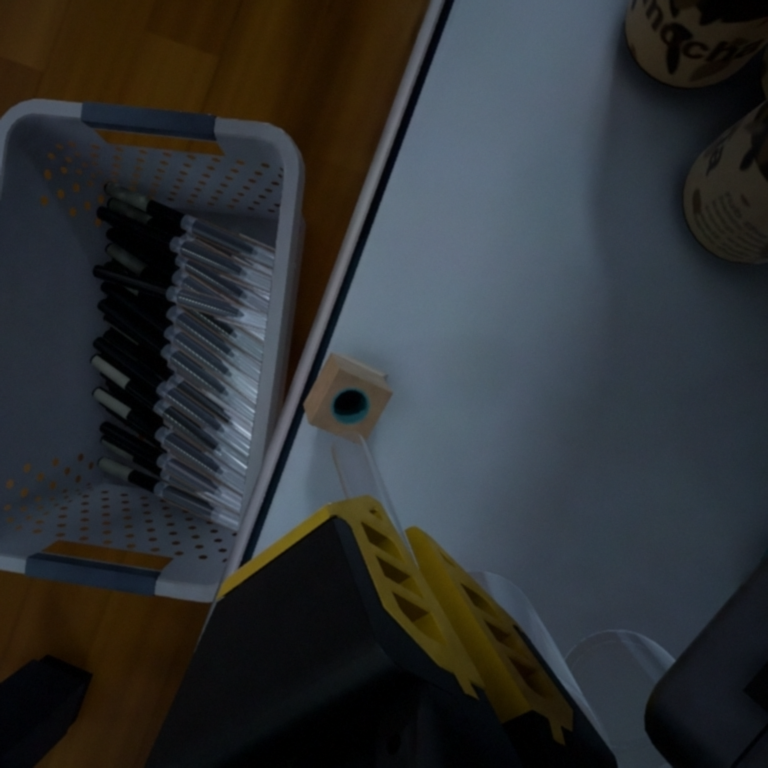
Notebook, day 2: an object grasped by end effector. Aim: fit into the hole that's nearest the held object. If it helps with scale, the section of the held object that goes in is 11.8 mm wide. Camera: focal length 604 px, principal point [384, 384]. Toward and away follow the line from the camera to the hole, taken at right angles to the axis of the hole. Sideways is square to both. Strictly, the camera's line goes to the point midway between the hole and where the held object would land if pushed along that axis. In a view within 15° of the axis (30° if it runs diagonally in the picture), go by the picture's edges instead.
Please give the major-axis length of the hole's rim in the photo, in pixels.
34
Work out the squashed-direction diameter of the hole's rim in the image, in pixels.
31
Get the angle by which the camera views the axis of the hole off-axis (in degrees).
24
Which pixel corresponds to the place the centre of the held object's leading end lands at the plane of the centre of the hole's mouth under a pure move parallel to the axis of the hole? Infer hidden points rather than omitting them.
[335, 414]
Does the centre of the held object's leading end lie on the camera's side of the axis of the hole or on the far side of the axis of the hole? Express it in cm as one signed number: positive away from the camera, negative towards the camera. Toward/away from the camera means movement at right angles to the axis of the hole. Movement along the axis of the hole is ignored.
+0.06
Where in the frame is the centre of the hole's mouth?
[350, 406]
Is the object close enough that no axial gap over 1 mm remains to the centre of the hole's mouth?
no
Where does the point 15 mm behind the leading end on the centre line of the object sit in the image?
[356, 469]
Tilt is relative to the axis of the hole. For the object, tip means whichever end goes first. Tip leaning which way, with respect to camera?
Toward the camera.
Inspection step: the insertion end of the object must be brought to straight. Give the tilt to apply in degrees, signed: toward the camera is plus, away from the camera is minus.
-4°
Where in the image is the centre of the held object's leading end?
[347, 445]
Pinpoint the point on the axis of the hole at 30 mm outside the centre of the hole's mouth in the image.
[366, 440]
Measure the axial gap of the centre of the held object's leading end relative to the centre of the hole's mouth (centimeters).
2.66
